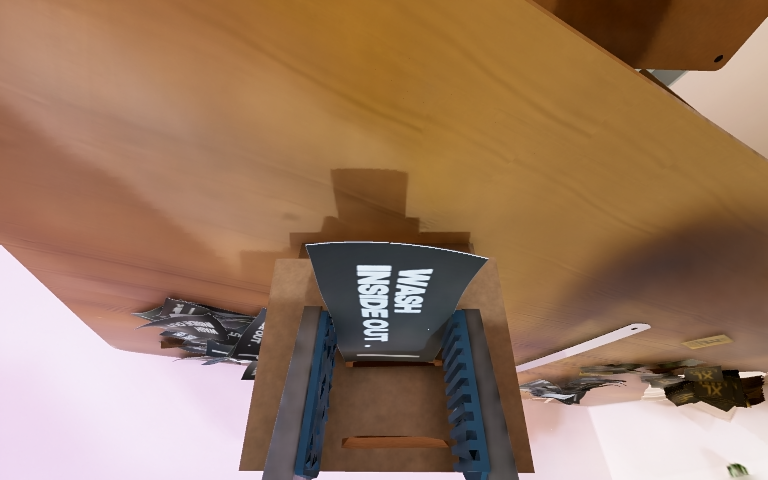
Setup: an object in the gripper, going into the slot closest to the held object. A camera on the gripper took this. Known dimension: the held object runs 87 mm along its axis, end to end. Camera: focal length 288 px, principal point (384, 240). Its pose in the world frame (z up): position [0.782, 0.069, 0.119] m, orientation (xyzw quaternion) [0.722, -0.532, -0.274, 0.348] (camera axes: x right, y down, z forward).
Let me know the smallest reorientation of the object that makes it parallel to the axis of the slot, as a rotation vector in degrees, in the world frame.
[3, -12, 1]
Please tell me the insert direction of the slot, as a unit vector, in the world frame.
[-0.93, -0.30, -0.20]
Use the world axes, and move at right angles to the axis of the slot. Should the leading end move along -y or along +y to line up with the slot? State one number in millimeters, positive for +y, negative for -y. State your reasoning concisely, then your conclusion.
Move right ≈ 2.3 mm, along [0.31, -0.95, -0.02]
Move down in the image ≈ 0.0 mm, along [-0.18, -0.08, 0.98]
y: 2.3 × -0.95 + 0.0 × -0.08 = -2.2 mm
Answer: -2.2
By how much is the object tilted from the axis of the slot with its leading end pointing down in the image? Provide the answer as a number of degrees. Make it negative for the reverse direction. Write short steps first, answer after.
Leading end at (388, 361)
50 mm back along its center line: (391, 316)
If it were straight, that would be at (387, 351)
The difference has a component of 35.7 px up in the image
At about 3.38 px/mm, that's 35.7 / 3.38 = 10.6 mm
Its rear end leans asin(10.6 / 50) = 12° that way, so its leading end points down in the image
Answer: 12
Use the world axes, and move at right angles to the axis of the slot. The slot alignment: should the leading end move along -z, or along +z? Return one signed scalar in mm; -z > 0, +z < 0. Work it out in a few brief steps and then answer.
Move right ≈ 2.3 mm, along [0.31, -0.95, -0.02]
Move down in the image ≈ 0.0 mm, along [-0.18, -0.08, 0.98]
z: 2.3 × -0.02 + 0.0 × 0.98 = 0.0 mm
Answer: 0.0
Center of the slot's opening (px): (393, 361)
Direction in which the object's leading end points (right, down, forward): [0.00, 0.62, 0.79]
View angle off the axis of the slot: 3 degrees
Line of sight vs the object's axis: 15 degrees
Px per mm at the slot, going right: 2.2
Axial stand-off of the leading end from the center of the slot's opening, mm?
Hard to tell when looking along the axis: roughly 0 to 9 mm. A look from the side would settle it.
